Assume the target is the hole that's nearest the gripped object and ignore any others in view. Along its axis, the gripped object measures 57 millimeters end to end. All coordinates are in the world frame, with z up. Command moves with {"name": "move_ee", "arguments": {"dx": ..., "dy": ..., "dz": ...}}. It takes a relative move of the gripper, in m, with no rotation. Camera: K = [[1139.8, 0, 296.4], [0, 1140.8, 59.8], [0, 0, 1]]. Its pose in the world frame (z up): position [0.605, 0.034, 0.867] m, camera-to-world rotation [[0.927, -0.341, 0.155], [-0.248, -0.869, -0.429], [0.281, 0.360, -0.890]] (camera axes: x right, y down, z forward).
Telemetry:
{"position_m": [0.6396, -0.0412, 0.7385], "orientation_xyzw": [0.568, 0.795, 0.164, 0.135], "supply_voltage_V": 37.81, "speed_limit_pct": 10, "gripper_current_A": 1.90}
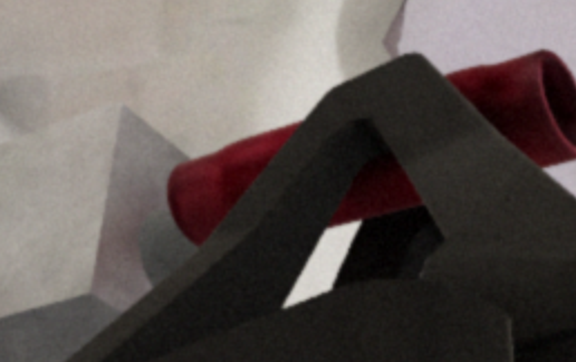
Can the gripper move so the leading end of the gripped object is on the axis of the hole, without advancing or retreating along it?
{"name": "move_ee", "arguments": {"dx": -0.0015, "dy": -0.0048, "dz": 0.0045}}
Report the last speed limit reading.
10%
